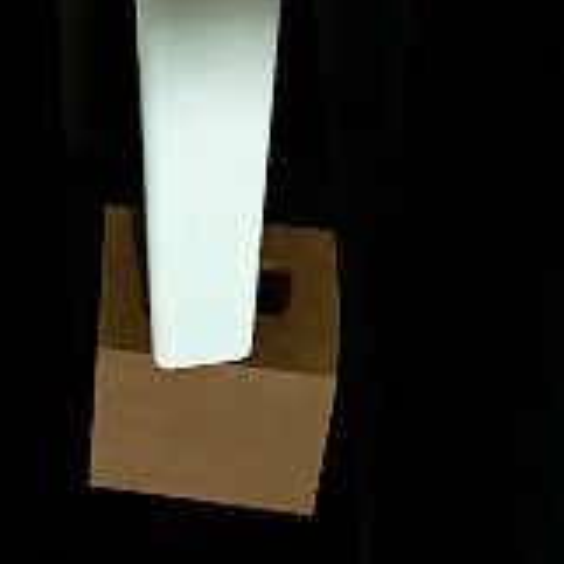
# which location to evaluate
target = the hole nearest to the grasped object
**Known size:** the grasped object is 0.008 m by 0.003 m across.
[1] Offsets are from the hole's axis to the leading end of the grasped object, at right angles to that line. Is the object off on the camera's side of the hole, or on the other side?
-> the camera's side
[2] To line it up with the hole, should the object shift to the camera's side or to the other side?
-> the other side
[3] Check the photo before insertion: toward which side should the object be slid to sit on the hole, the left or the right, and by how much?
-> The right, 2.4 mm
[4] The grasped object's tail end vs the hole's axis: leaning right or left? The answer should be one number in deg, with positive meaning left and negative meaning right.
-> +1
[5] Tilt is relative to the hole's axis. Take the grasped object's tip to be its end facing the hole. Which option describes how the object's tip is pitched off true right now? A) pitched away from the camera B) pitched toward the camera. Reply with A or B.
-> A
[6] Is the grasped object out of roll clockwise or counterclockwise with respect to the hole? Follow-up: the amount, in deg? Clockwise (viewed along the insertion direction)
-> counterclockwise, 14°
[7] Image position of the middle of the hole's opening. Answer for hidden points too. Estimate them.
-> [235, 283]
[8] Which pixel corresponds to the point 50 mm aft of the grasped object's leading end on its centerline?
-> [207, 71]
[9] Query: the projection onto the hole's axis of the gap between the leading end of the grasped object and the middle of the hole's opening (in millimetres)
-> 2.4 mm
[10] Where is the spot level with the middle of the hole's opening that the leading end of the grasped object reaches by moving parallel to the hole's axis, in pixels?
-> [201, 356]
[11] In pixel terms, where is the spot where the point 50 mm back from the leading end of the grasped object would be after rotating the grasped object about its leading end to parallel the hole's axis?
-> [220, 2]
